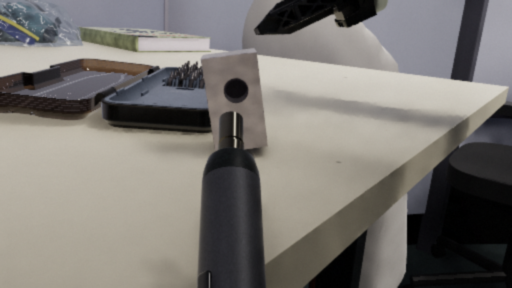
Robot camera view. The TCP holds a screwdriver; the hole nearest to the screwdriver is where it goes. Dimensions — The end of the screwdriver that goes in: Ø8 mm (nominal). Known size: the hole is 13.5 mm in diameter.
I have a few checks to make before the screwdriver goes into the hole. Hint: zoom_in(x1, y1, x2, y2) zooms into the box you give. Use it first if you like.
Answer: zoom_in(150, 30, 320, 200)
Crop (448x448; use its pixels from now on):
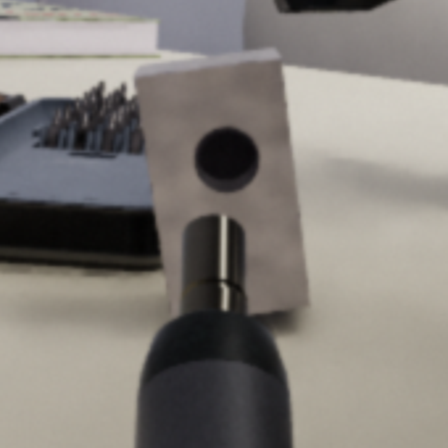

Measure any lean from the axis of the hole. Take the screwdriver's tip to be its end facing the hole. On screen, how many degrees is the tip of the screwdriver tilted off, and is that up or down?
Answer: 34°, up

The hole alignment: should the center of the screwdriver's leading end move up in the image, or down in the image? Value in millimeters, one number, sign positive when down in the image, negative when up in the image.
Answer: 8

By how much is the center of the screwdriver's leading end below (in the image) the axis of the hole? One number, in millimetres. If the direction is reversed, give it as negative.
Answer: -8

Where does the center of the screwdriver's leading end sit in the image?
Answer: (213, 234)

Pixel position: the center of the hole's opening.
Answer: (226, 160)

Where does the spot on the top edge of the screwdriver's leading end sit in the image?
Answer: (213, 211)

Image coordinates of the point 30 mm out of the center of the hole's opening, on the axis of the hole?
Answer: (229, 188)

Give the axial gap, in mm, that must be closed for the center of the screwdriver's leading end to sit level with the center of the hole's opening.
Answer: Can't tell exactly from nearly end-on: about 95 to 120 mm. A side view would settle it.

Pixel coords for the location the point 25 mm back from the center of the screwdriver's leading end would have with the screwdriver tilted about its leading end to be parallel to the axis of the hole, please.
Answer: (215, 292)

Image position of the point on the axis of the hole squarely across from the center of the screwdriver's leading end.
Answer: (242, 300)

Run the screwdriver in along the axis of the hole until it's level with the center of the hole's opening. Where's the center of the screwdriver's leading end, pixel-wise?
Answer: (209, 119)
